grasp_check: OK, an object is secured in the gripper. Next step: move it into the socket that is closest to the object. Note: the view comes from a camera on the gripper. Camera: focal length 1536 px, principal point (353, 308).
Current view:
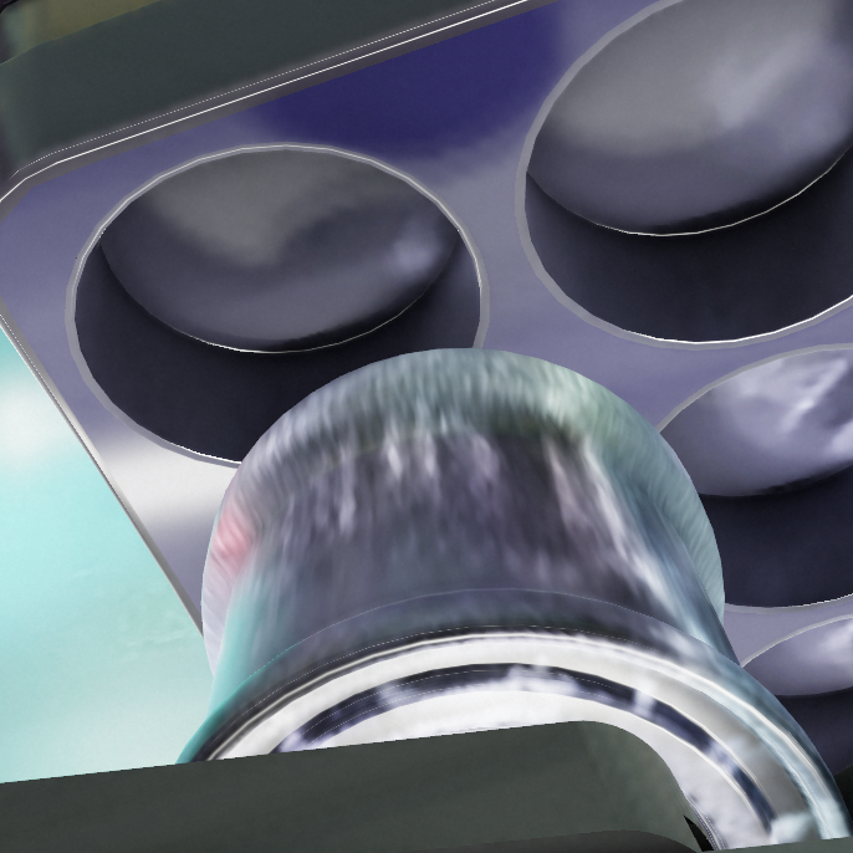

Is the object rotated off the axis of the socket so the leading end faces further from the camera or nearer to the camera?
further
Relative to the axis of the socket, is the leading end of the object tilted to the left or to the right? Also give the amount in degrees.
1 degree right
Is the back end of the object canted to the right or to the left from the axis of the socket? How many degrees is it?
1 degree left
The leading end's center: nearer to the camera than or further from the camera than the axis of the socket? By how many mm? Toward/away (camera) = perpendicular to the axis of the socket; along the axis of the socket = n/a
7 mm nearer
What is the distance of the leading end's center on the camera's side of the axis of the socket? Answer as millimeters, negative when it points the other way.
7
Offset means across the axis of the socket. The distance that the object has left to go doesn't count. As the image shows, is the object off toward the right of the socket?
Yes
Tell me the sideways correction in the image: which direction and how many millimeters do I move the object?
Left, 27 mm
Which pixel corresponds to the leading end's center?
(457, 577)
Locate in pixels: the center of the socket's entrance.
(277, 318)
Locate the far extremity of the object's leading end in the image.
(460, 786)
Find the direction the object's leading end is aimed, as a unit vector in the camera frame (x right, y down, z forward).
[0.01, -0.33, 0.94]
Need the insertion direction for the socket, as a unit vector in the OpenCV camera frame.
[-0.03, -0.61, 0.79]
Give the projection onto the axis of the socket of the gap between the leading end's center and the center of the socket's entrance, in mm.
70
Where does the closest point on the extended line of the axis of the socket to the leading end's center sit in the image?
(273, 618)
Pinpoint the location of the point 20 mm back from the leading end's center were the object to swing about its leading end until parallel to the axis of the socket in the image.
(470, 692)
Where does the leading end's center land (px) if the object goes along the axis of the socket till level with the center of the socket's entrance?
(424, 280)
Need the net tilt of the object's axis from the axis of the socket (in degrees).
19
